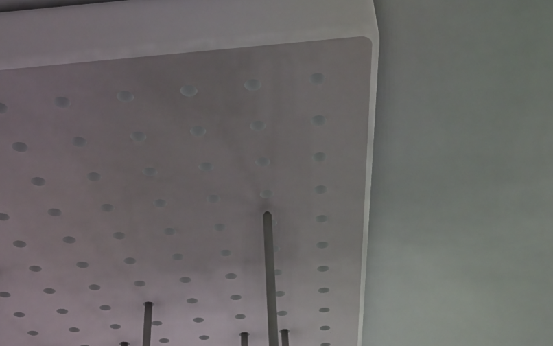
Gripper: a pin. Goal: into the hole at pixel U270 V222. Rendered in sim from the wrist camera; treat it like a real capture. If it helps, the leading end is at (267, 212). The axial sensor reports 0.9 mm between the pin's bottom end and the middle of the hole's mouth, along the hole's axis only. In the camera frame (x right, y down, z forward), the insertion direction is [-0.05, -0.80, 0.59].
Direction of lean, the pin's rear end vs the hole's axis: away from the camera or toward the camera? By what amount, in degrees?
Away, 9.5°
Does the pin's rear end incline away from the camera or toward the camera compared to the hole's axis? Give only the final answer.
Away
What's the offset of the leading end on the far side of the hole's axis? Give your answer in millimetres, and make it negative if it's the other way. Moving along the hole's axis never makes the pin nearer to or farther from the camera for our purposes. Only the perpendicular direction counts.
-5.0
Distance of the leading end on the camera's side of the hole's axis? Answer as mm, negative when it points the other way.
+5.0
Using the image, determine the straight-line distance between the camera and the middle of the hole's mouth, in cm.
15.1 cm
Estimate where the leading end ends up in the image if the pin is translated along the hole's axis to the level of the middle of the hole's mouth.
(266, 208)
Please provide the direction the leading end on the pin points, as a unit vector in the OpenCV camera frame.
[-0.05, -0.89, 0.45]
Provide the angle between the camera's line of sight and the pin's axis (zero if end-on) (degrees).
65.7°
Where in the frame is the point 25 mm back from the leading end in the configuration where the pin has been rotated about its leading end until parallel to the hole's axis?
(272, 335)
